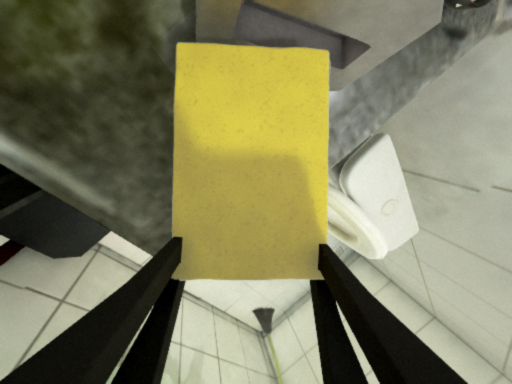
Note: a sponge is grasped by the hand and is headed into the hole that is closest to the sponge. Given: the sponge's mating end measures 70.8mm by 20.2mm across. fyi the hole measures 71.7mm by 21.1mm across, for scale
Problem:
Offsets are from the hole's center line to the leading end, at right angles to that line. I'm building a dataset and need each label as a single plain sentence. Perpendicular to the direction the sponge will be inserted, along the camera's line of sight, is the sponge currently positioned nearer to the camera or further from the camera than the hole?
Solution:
It is positioned nearer to the camera.
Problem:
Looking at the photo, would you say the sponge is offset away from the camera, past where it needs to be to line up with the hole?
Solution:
No
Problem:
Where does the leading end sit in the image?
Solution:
x=253, y=58
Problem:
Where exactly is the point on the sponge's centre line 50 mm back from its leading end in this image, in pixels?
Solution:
x=251, y=158
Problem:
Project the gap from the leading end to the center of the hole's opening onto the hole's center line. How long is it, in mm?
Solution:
12 mm
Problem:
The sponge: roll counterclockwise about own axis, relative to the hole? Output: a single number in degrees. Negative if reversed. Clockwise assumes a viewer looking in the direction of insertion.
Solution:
17
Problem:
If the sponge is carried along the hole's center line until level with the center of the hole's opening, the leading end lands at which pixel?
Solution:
x=253, y=34
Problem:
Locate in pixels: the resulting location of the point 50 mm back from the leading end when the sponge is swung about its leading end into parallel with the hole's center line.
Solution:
x=252, y=158
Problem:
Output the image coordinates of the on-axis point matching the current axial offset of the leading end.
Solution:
x=303, y=64
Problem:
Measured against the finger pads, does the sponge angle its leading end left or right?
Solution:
Left
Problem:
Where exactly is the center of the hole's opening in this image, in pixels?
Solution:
x=303, y=41
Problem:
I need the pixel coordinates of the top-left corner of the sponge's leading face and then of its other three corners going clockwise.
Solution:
x=174, y=38, x=331, y=45, x=315, y=74, x=189, y=69
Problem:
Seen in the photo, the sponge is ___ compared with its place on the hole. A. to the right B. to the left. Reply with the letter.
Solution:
B
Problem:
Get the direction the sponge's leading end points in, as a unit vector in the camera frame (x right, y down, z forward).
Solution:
[0.02, -1.00, 0.01]
